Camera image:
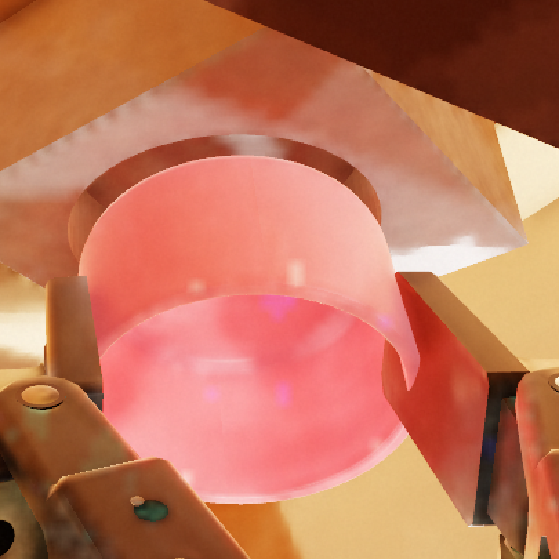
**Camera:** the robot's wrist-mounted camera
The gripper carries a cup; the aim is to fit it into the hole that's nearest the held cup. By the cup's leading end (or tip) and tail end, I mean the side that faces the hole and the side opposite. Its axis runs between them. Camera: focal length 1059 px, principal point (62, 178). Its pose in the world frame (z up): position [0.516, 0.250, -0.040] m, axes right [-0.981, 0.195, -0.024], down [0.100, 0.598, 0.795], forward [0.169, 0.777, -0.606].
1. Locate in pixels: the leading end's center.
(229, 262)
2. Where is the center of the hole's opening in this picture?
(222, 233)
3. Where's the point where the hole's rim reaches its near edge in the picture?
(213, 135)
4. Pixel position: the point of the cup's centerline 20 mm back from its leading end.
(239, 350)
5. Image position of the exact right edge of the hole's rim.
(381, 221)
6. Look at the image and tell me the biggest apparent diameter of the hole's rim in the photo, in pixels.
314
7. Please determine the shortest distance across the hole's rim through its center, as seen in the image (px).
175
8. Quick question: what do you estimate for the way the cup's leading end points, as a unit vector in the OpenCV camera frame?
[0.04, -0.65, 0.76]
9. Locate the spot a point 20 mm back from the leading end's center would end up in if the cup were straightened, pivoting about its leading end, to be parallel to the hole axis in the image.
(238, 366)
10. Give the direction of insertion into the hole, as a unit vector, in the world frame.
[0.00, 0.00, -1.00]
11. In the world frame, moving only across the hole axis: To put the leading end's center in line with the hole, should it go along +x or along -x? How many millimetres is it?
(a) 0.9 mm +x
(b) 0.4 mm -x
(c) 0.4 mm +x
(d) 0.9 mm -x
a
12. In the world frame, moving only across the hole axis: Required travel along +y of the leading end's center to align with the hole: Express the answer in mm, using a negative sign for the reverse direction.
+0.3
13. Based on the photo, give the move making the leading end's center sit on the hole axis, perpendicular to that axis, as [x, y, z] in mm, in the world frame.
[0.9, 0.3, 0.0]
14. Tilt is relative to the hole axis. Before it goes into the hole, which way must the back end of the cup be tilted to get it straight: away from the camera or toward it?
The back end must be tilted 12.5° away from the camera.
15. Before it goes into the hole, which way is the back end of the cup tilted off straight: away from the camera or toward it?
The back end is tilted 12.5° toward the camera.
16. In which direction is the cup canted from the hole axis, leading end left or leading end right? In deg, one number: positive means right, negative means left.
-0.9
